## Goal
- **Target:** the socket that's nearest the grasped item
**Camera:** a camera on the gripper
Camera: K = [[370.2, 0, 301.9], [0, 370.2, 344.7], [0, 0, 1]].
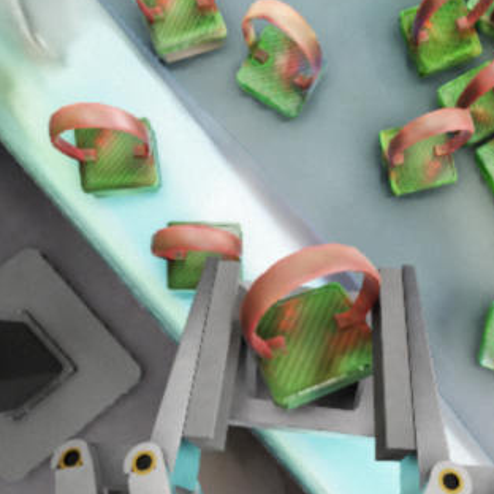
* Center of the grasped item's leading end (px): [310, 348]
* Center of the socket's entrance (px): [307, 353]
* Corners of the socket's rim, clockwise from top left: [255, 299], [372, 311], [365, 412], [238, 397]
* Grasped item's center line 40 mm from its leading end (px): [312, 279]
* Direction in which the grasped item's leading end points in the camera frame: [0.01, 0.54, 0.84]
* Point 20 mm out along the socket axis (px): [307, 338]
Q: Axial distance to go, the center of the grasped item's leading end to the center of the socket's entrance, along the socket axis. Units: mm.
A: Can't tell exactly at this size: about 0 to 10 mm. A closer look would settle it.
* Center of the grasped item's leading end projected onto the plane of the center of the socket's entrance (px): [310, 353]
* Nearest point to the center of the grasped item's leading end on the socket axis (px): [307, 348]
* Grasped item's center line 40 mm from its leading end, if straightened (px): [310, 311]
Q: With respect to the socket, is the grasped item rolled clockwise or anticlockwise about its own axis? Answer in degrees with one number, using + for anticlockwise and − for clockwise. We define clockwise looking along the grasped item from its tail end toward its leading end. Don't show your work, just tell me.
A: +31.5
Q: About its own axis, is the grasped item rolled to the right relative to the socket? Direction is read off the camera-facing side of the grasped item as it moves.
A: Yes
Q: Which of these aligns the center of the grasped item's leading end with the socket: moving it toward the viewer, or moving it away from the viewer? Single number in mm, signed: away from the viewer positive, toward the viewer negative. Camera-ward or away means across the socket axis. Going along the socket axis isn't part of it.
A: +0.2
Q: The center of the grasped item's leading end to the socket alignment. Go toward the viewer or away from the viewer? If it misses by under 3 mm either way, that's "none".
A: none
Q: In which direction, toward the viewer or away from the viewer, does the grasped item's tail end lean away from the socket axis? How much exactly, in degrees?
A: Away, 16.3°
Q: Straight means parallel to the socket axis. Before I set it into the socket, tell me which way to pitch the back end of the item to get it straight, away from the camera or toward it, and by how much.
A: Toward the camera by 16.3°
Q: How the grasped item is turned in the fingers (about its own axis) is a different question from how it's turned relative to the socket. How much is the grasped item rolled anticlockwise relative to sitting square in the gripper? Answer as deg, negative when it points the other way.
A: +27.6
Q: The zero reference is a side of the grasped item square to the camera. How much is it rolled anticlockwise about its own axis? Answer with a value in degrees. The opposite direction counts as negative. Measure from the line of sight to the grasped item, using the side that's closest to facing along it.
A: +26.1
